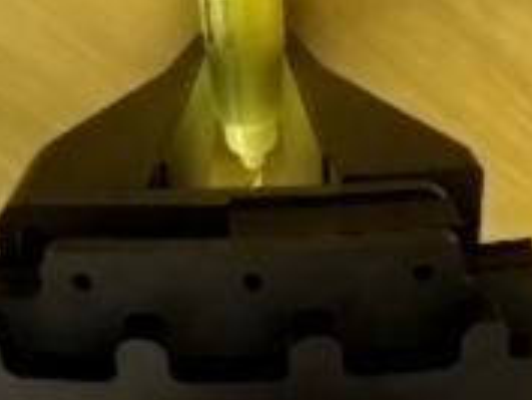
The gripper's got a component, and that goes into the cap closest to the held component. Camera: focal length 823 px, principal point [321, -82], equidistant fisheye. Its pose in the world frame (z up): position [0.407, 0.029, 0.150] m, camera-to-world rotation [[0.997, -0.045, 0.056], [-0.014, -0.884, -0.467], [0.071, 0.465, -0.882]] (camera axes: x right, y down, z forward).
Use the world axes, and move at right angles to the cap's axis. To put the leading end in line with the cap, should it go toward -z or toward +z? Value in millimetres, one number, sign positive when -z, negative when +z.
-0.5
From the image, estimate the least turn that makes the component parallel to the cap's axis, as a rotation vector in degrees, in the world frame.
[1, 0, 0]
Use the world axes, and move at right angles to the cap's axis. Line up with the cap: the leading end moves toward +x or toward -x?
-x
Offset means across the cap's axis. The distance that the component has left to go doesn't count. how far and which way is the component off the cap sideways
6.4 mm right
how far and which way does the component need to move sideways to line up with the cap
6.4 mm left
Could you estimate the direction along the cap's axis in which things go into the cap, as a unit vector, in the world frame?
[0.00, -1.00, 0.00]
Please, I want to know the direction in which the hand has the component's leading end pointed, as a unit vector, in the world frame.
[0.00, -1.00, 0.01]
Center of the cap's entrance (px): [227, 171]
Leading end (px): [253, 166]
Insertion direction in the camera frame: [0.01, 0.89, 0.46]
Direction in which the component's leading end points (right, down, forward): [0.01, 0.89, 0.45]
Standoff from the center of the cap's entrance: 0.7 mm
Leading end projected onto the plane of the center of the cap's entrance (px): [254, 169]
